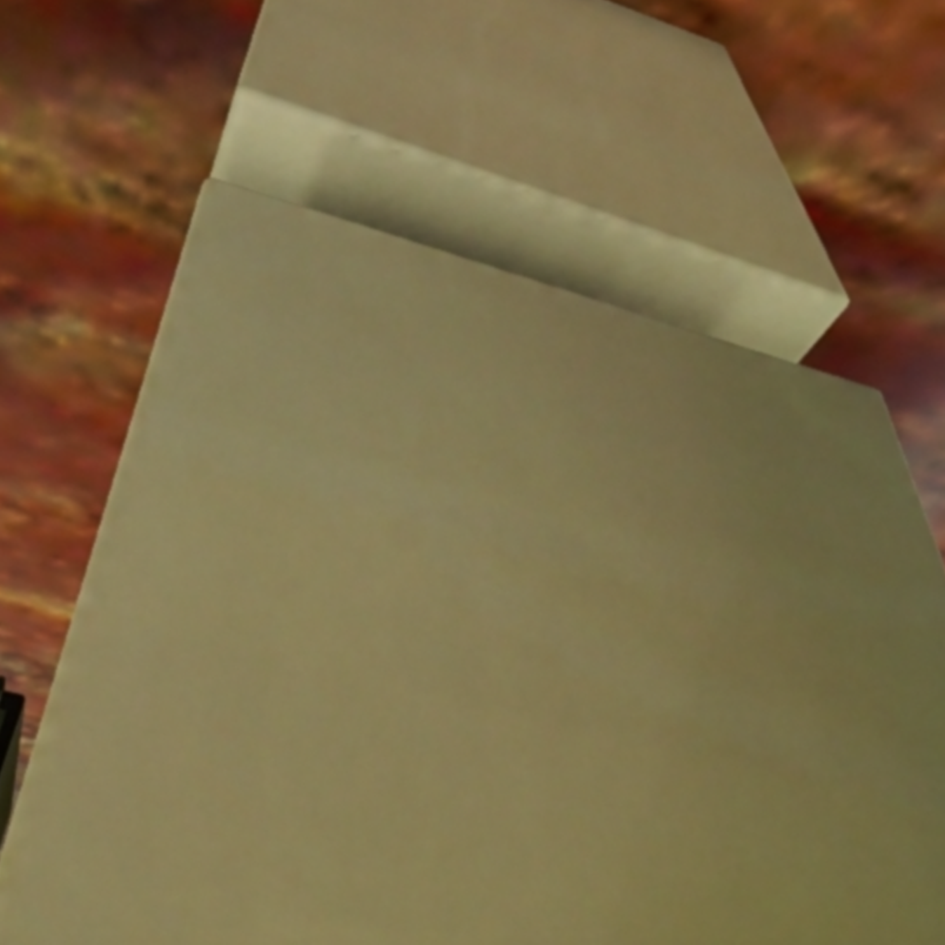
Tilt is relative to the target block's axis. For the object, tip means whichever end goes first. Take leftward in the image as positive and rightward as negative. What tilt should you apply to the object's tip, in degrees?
2°
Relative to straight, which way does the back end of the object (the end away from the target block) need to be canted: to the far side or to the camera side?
Camera side
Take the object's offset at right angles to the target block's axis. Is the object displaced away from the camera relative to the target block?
Yes
